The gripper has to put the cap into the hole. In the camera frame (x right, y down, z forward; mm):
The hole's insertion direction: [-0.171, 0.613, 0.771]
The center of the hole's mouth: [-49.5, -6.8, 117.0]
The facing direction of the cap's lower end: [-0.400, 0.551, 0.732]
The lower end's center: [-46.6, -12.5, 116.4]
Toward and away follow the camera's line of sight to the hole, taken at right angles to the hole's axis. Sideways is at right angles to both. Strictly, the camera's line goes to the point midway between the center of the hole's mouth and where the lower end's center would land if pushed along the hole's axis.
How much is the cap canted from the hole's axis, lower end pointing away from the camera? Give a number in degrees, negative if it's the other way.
7
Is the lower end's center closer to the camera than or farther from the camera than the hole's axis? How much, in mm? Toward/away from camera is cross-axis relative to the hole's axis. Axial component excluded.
3.0 mm farther
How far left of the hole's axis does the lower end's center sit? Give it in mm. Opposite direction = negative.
-3.5
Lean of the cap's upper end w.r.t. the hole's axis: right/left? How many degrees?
12 degrees right
